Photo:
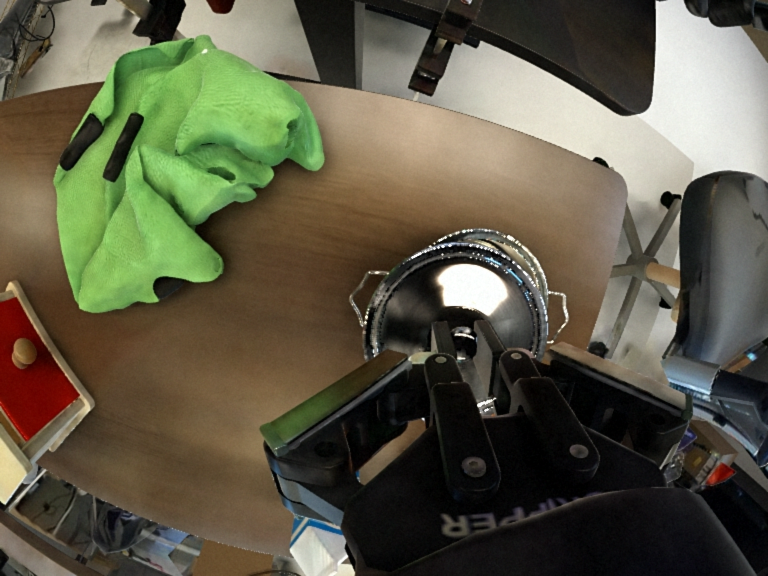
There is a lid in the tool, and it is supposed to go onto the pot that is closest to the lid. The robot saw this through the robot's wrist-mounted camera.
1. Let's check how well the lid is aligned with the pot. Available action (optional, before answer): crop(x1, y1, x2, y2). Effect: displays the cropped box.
crop(250, 90, 640, 480)
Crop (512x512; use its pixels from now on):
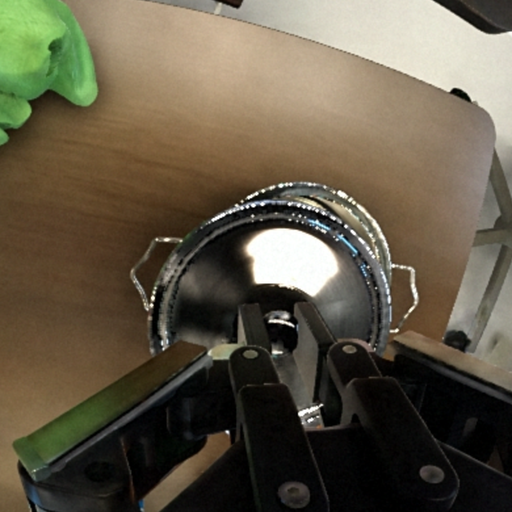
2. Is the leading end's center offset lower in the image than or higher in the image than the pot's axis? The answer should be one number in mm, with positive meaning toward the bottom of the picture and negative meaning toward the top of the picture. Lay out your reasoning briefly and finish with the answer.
Leading end at x=273, y=326, pot at x=296, y=294
Gap along the axis ≈ 24.6 mm
Pushed straight on, it lands at x=257, y=304
Its miss has a component of 8.6 px toward the bottom of the picture
Scale that way ≈ 2.13 px/mm
Offset = 8.6 / 2.13 = 4.0 mm
So: +4.0
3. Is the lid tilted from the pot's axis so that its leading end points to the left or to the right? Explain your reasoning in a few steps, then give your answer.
Leading end at x=273, y=326
10 mm back along its center line: x=277, y=333
If it were straight, that would be at x=280, y=336
The difference has a component of 3.3 px to the left
At about 2.56 px/mm, that's 3.3 / 2.56 = 1.3 mm
Its back end leans asin(1.3 / 10) = 7° that way, so its leading end points to the right
So: right
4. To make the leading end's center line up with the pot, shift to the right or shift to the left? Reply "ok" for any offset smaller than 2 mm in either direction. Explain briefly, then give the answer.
Leading end at x=273, y=326, pot at x=296, y=294
Gap along the axis ≈ 24.6 mm
Pushed straight on, it lands at x=257, y=304
Its miss has a component of 38.1 px to the left
Scale that way ≈ 2.14 px/mm
Offset = 38.1 / 2.14 = 17.8 mm
So: right
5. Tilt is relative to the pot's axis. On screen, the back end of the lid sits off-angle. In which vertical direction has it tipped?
Up
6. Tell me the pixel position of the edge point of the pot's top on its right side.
x=391, y=289
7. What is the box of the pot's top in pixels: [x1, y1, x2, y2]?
[186, 182, 392, 391]
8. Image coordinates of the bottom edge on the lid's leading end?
x=266, y=423
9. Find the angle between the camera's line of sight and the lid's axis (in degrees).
18°
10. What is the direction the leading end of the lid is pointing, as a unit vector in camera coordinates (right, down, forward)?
[0.05, -0.13, 0.99]
